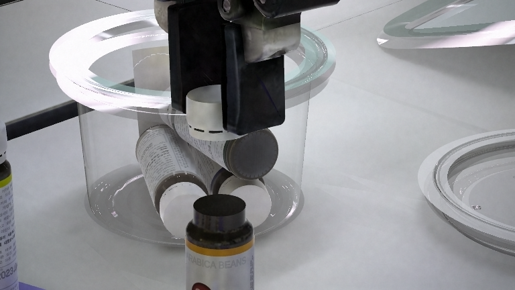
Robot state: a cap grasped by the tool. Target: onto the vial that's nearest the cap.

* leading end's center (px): [219, 131]
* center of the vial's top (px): [219, 204]
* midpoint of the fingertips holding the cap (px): [228, 118]
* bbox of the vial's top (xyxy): [193, 194, 245, 216]
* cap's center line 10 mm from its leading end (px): [218, 103]
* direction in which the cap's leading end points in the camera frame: [0.03, 0.95, 0.32]
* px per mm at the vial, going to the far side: 1.2
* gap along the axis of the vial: 27.5 mm
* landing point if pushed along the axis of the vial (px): [219, 205]

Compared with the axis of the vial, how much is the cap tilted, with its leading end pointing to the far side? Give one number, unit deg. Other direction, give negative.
-4
